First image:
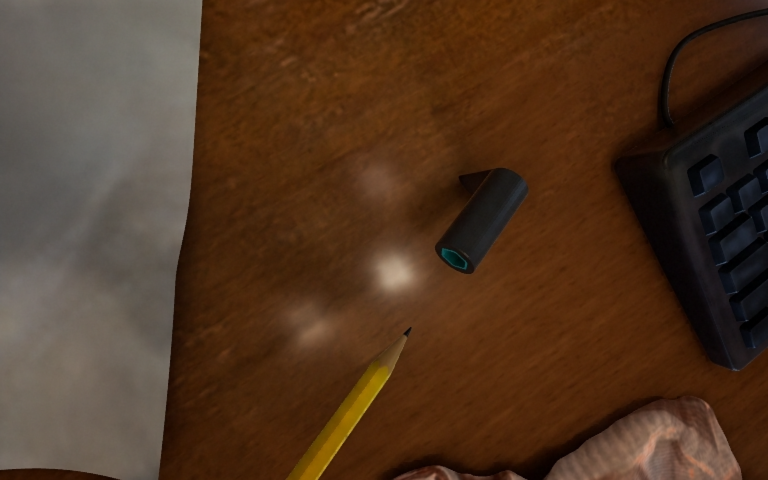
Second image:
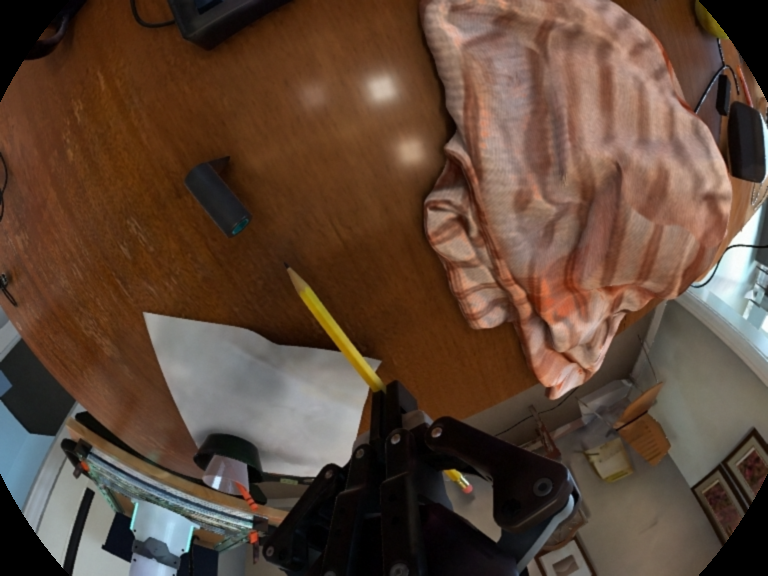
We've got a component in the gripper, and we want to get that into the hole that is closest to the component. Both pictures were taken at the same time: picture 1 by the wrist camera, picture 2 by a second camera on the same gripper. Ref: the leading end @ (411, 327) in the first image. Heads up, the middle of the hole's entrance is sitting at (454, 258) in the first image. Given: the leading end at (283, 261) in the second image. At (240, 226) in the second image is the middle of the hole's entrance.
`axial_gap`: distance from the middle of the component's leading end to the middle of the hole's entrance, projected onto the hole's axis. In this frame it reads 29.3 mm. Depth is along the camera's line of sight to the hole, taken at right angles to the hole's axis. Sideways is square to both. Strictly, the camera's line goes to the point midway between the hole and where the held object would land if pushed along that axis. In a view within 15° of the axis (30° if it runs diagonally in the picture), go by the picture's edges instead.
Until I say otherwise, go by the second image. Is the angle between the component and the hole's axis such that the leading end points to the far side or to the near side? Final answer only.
far side
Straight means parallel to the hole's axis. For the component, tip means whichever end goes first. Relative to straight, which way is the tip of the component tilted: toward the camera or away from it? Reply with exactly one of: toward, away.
away
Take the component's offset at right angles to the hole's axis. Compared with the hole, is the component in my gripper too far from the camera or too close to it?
It's too far from the camera.
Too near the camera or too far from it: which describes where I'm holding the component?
Too far from it.
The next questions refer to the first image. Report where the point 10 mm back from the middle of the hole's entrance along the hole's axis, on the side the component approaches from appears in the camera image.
(439, 279)
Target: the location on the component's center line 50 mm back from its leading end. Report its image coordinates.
(321, 452)
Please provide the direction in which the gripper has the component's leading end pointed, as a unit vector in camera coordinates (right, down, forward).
[0.57, -0.65, 0.50]
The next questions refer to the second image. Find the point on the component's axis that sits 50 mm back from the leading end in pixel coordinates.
(340, 339)
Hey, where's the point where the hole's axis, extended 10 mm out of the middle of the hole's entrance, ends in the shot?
(252, 240)
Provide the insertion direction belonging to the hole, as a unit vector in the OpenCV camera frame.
[-0.65, -0.72, -0.22]
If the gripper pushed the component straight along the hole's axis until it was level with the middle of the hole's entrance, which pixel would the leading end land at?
(247, 221)
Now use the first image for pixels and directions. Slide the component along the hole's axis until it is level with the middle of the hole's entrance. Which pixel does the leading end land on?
(455, 265)
